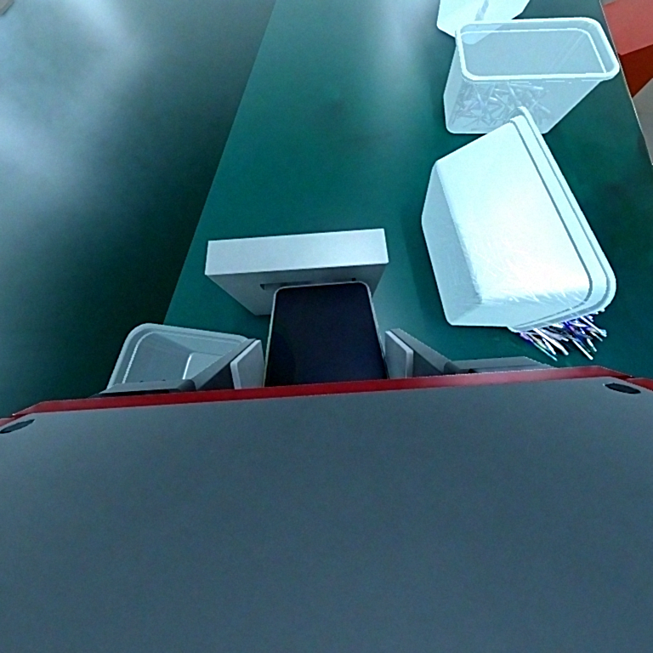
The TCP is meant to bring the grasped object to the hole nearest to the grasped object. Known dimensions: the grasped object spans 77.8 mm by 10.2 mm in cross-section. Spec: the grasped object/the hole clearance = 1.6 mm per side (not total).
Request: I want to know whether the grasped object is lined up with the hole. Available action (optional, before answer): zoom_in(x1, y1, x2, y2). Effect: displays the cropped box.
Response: zoom_in(220, 230, 430, 440)
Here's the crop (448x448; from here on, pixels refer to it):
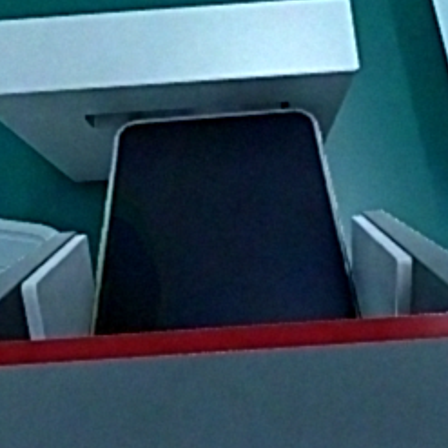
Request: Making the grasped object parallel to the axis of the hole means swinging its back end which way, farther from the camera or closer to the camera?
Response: farther
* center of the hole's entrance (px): (188, 116)
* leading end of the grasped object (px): (215, 120)
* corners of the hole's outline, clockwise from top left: (81, 115), (291, 101), (288, 117), (93, 129)
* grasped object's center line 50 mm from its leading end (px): (220, 228)
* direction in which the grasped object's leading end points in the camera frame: [-0.05, -0.82, 0.57]
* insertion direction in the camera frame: [-0.05, -0.97, 0.26]
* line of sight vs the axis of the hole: 64°
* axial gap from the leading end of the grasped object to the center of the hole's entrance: 3.0 mm
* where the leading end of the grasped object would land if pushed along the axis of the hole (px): (215, 114)
